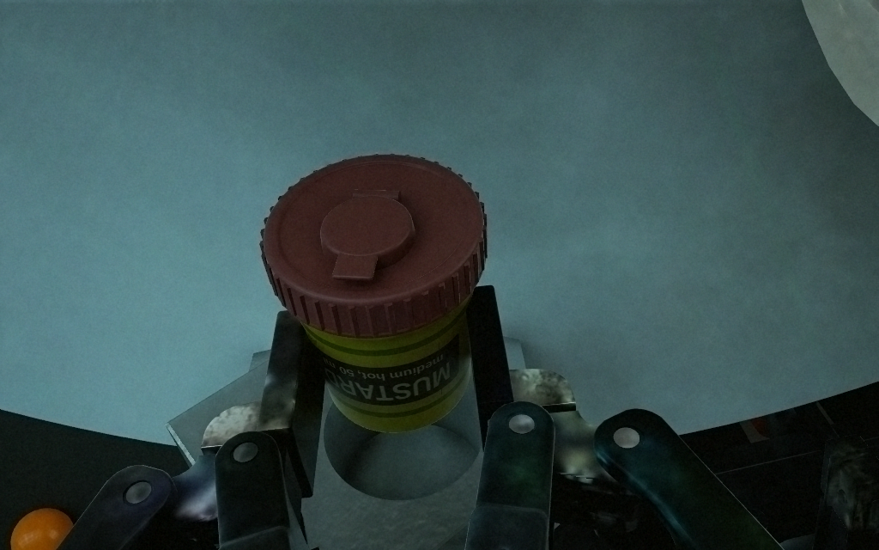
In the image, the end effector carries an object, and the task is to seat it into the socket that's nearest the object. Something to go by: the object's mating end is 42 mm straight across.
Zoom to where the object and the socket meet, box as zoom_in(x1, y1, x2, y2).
zoom_in(190, 60, 680, 550)
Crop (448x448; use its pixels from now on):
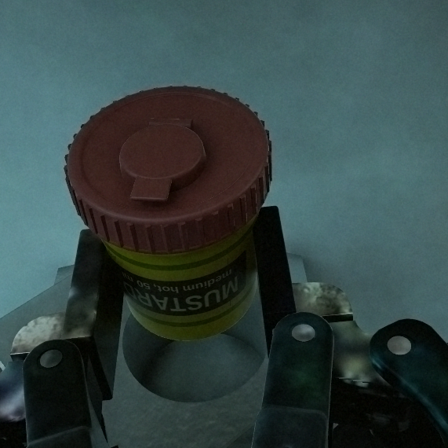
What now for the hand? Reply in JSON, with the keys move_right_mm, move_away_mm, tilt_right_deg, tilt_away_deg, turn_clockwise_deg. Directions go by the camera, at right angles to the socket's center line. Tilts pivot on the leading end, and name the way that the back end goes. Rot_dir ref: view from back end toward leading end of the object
{"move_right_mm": -1.0, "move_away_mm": -0.8, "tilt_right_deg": 1, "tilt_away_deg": 0, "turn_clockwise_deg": 0}
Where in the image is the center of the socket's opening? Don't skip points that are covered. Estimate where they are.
(195, 334)
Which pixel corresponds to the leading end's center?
(191, 286)
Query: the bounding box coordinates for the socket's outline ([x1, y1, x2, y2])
[122, 275, 269, 402]
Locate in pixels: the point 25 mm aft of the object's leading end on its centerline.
(181, 229)
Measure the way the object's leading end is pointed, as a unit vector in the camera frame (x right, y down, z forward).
[0.07, 0.69, 0.72]
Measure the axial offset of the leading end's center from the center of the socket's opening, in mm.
23.6
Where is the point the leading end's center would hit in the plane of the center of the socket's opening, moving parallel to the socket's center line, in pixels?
(198, 331)
